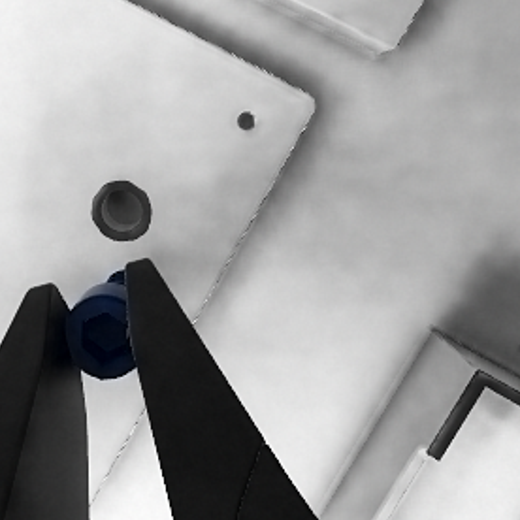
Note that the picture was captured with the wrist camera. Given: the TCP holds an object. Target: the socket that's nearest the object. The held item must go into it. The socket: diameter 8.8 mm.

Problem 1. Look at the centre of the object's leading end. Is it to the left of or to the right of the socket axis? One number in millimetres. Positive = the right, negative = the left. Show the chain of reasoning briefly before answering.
Leading end at x=125, y=289, socket at x=121, y=211
Gap along the axis ≈ 6.2 mm
Pushed straight in, it lands at x=128, y=281
Its miss has a component of 7.5 px to the right
Scale that way ≈ 4.76 px/mm
Offset = 7.5 / 4.76 = 1.6 mm
=> 1.6

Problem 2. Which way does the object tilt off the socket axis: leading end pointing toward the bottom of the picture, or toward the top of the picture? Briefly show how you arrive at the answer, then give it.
Leading end at x=125, y=289
20 mm back along its center line: x=112, y=320
If it were straight, that would be at x=112, y=324
The difference has a component of 3.9 px toward the top of the picture
At about 6.09 px/mm, that's 3.9 / 6.09 = 0.6 mm
Its back end leans asin(0.6 / 20) = 2° that way, so its leading end points toward the bottom of the picture
=> Down

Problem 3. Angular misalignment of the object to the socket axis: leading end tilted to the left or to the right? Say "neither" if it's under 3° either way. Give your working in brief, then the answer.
Leading end at x=125, y=289
20 mm back along its center line: x=112, y=320
If it were straight, that would be at x=112, y=324
The difference has a component of 0.6 px to the left
At about 6.04 px/mm, that's 0.6 / 6.04 = 0.1 mm
Its back end leans asin(0.1 / 20) = 0° that way
=> neither

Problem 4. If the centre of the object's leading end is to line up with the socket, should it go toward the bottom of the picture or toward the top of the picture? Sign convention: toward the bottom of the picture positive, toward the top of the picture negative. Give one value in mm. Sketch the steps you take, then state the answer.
Leading end at x=125, y=289, socket at x=121, y=211
Gap along the axis ≈ 6.2 mm
Pushed straight in, it lands at x=128, y=281
Its miss has a component of 69.8 px toward the bottom of the picture
Scale that way ≈ 4.78 px/mm
Offset = 69.8 / 4.78 = 14.6 mm
=> -14.6

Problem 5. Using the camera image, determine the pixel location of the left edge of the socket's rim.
x=100, y=210

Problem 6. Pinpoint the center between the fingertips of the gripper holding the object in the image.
x=93, y=293

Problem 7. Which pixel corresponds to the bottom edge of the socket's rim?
x=121, y=232

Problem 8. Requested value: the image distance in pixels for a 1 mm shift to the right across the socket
4.7

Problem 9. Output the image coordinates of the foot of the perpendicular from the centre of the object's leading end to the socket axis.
x=117, y=216
